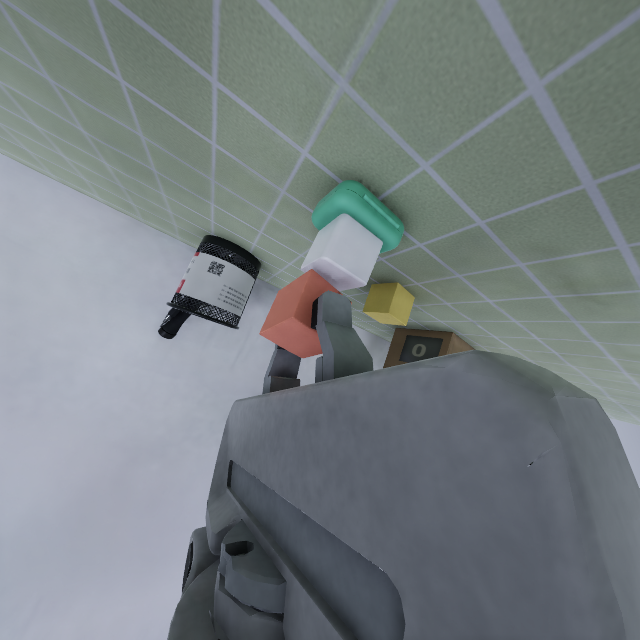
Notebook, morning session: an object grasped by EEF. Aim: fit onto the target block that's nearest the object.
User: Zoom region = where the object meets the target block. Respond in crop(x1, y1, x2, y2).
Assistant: crop(260, 200, 430, 370)
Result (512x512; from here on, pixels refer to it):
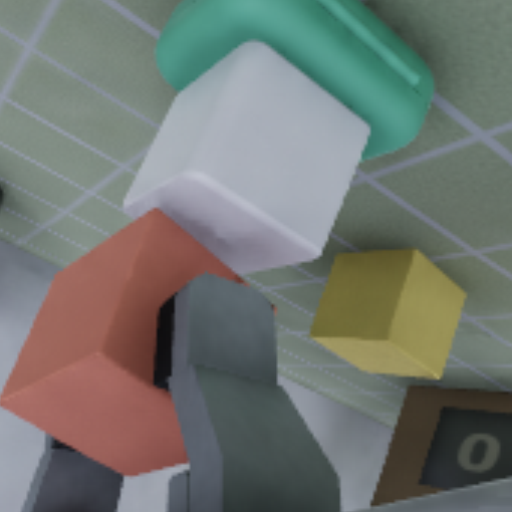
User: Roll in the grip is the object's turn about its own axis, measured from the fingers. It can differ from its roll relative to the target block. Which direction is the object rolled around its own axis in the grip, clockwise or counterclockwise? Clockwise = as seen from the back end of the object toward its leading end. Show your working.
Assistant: Across its leading end, its midline runs from (101, 241) to (220, 333)
Square in the fingers, that would run from (93, 247) to (229, 328)
So it's rolled about 10° clockwise
Answer: clockwise
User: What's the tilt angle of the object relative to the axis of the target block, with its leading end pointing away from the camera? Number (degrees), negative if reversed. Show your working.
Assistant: If it were straight, the object would be seen about 75° from end-on
It's seen about 54° from end-on
Its back end leans 75 - 54 = 21° toward the camera, so its leading end points away from the camera
Answer: +21
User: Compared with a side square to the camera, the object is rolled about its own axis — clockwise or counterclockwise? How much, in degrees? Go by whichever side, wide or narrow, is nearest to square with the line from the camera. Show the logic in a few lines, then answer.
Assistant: Across its leading end, its midline runs from (101, 241) to (220, 333)
Square to the camera, that would run from (85, 264) to (242, 314)
So it's rolled about 31° clockwise
Answer: clockwise, 31°
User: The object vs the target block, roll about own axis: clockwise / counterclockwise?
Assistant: clockwise
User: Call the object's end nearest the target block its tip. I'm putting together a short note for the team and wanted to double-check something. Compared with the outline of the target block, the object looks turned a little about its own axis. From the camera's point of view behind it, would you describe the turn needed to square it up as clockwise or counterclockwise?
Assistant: Counterclockwise
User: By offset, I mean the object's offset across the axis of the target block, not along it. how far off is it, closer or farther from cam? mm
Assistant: farther, 13.4 mm
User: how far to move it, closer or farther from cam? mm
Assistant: closer, 13.4 mm
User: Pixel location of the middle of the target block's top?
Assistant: (216, 234)
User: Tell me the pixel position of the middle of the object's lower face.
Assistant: (164, 289)
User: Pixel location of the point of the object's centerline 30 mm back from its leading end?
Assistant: (127, 410)
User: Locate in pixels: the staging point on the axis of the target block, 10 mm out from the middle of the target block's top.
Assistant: (199, 279)
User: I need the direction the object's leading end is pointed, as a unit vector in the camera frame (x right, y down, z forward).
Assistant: [0.23, -0.83, 0.52]
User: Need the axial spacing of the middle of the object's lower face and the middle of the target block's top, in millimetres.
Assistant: 10.8 mm
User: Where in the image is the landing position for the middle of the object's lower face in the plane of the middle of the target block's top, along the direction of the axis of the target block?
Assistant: (181, 244)
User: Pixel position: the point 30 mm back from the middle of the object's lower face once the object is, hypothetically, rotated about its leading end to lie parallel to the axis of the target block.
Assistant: (114, 421)
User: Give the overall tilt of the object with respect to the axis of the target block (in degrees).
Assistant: 22°
